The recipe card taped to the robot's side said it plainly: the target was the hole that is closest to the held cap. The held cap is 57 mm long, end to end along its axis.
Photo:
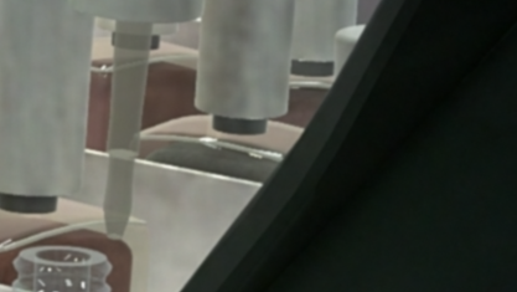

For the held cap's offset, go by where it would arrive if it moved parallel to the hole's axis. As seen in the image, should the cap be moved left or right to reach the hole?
Left
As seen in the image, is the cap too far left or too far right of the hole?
Too far right
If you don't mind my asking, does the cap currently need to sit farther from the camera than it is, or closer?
farther
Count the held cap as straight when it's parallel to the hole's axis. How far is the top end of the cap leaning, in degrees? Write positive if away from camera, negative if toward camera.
-3°
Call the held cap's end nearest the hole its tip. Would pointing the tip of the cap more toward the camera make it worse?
No
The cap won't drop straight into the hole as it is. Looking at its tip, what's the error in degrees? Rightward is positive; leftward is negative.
-2°
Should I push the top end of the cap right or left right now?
Left
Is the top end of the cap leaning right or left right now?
Right
